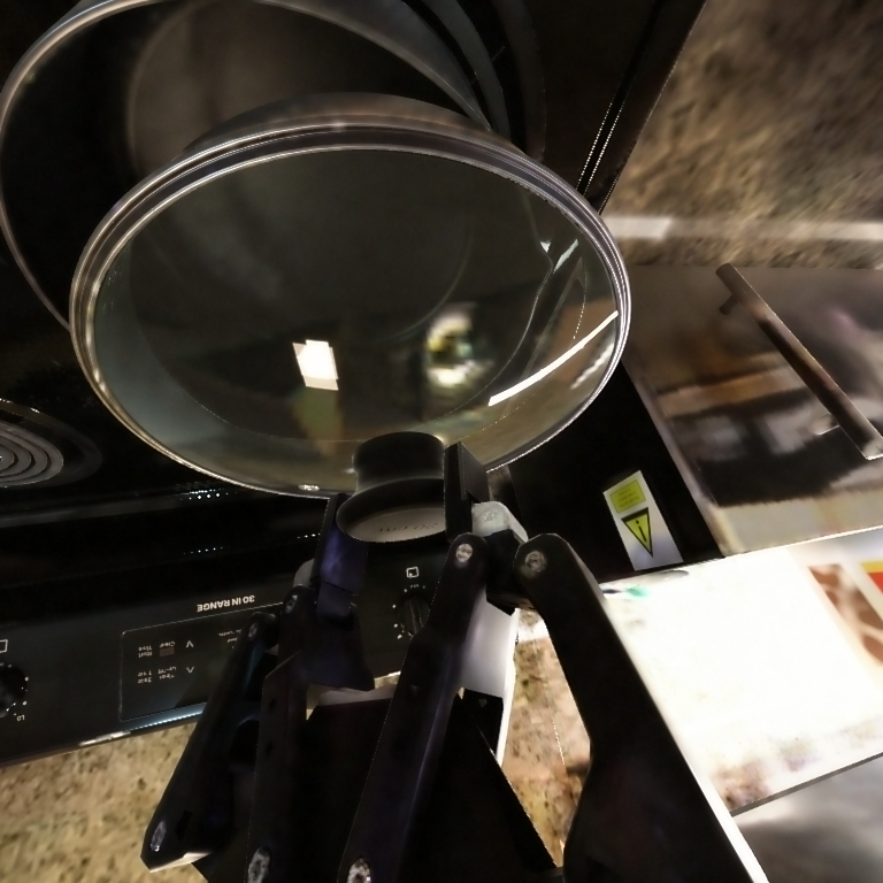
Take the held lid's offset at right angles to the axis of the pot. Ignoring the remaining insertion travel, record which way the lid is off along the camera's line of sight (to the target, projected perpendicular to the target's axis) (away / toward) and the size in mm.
Away, 7.5 mm
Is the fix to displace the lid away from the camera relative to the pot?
No
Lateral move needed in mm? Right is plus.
-24.9 mm
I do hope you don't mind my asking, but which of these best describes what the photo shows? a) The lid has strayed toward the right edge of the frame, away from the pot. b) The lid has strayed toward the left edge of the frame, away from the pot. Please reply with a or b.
a
